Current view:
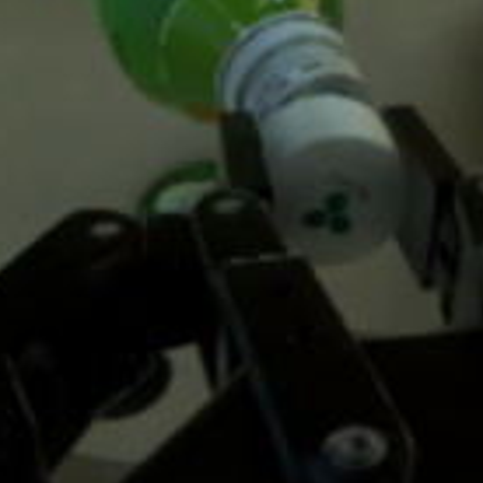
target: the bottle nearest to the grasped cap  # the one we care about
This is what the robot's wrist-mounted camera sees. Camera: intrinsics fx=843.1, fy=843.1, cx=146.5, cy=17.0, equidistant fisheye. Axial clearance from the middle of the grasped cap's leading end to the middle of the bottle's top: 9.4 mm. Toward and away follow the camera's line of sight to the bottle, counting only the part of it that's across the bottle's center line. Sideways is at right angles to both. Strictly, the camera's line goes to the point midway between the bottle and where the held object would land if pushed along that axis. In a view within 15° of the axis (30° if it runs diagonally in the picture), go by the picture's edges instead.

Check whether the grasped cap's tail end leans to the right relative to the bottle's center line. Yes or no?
no
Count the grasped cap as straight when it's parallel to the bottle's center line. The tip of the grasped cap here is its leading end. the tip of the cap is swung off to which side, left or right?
right
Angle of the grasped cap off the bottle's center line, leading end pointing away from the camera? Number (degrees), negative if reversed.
16
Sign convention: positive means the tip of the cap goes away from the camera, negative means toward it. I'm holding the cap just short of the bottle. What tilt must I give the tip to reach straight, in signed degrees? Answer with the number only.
-16
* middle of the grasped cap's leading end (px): (319, 160)
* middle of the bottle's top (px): (321, 124)
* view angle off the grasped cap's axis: 31 deg
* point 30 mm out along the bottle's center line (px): (390, 210)
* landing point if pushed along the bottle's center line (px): (300, 134)
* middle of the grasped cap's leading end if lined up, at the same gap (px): (341, 149)
